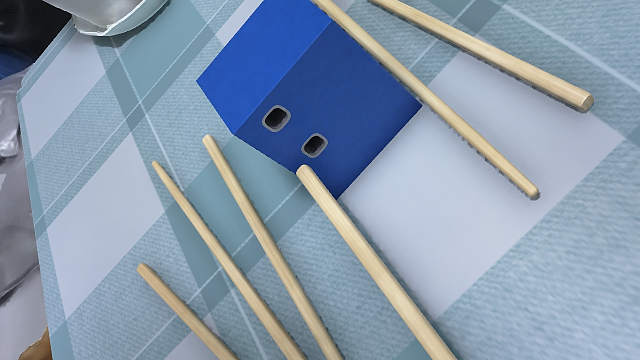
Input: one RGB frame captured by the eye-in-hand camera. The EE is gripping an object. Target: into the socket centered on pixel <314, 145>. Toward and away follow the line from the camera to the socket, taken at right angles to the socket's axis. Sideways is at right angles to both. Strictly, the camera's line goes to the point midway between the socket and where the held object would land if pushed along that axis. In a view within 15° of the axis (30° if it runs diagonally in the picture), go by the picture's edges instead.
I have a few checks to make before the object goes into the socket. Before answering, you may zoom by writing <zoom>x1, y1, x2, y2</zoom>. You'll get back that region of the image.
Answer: <zoom>250, 110, 360, 220</zoom>
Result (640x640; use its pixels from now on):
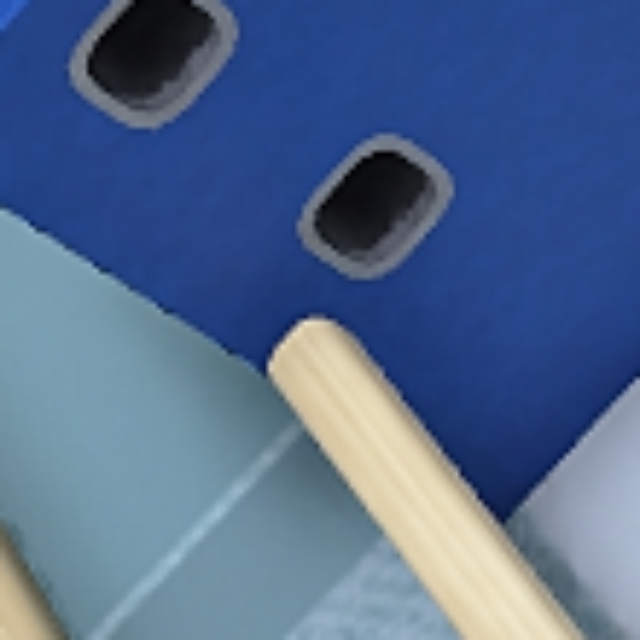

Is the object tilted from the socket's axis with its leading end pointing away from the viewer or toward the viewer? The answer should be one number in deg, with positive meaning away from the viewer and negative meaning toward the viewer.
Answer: -1

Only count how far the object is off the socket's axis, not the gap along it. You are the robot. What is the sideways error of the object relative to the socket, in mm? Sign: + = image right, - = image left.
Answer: -8.7 mm

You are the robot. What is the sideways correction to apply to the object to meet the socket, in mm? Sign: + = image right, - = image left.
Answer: +8.7 mm

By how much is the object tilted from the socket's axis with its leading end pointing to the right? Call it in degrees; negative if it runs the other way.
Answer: 1

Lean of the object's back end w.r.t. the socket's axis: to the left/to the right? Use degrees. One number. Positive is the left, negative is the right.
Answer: 1

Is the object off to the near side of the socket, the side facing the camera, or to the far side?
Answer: far

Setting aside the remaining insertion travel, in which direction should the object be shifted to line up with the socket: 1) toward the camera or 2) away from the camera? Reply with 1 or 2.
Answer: 1

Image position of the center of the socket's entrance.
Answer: (376, 207)

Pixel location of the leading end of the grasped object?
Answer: (308, 352)

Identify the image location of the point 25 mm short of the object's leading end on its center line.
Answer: (494, 599)

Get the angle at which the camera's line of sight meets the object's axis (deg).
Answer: 44°

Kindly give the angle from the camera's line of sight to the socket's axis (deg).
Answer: 43°

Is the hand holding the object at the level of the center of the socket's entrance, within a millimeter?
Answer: No

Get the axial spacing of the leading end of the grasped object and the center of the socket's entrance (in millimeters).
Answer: 2.7 mm

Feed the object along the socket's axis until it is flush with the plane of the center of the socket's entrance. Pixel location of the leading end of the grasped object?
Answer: (289, 327)

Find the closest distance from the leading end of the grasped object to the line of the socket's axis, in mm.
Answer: 9.3 mm
